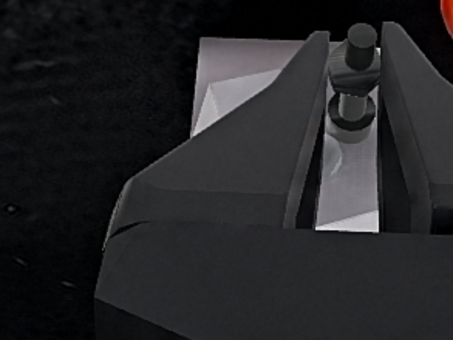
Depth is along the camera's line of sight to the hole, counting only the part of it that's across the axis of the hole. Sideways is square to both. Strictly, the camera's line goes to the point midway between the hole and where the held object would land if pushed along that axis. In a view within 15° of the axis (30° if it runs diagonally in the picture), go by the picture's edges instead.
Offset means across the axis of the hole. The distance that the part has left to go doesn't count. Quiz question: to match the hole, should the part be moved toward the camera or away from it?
Toward it

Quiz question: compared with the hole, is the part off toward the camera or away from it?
Away from it

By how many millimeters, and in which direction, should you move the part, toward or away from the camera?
3.2 mm toward the camera

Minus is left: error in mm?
2.6 mm

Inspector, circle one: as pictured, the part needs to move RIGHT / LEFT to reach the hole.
Left

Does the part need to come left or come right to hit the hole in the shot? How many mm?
Left, 2.6 mm

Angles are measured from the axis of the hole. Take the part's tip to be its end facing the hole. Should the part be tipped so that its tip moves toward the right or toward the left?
Its tip should move toward the left.

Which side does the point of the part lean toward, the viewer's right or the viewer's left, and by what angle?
The viewer's right, 11°

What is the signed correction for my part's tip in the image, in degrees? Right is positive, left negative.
-11°
